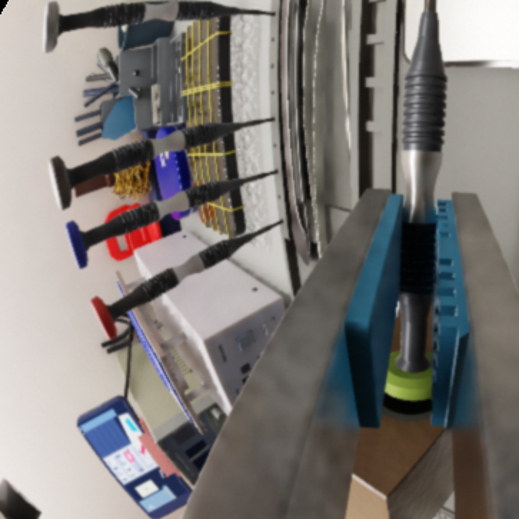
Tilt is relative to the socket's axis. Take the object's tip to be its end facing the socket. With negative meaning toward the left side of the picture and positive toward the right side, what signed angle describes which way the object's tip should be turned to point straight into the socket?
+2°

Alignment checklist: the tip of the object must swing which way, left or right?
right

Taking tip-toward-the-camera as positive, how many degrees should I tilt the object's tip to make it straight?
-11 degrees

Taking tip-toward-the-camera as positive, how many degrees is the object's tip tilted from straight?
11 degrees
